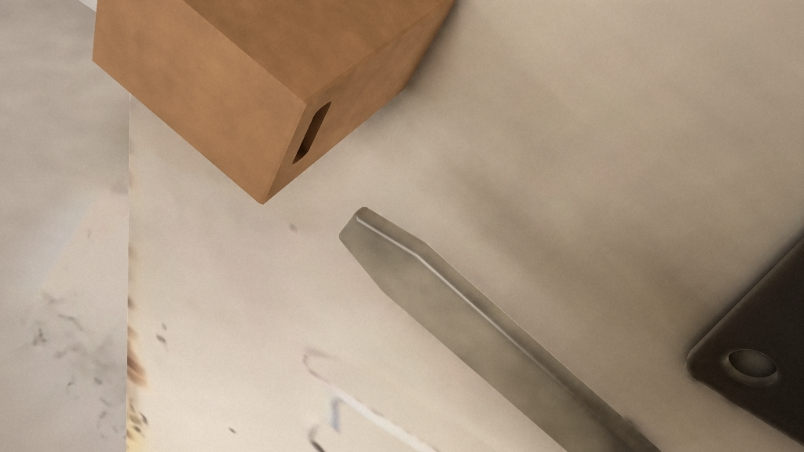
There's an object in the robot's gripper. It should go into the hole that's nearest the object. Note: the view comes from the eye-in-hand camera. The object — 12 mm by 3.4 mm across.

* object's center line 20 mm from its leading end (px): (450, 308)
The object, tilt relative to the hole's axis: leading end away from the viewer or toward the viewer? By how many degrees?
4° toward
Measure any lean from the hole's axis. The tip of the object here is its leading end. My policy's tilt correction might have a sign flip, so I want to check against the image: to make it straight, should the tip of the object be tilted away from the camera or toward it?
The tip should be tilted away from the camera.
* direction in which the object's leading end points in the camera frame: [-0.75, -0.66, 0.00]
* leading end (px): (349, 220)
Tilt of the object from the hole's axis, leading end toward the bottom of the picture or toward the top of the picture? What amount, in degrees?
1° up
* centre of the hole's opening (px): (311, 133)
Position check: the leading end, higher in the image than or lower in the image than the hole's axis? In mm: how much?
6 mm lower
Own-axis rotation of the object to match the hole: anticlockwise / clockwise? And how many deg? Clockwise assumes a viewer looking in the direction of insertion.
4° anticlockwise
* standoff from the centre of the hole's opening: 12 mm
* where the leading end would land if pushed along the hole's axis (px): (287, 168)
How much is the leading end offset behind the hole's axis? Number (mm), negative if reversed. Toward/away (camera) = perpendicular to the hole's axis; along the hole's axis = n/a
3
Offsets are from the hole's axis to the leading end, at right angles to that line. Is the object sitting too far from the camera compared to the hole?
Yes
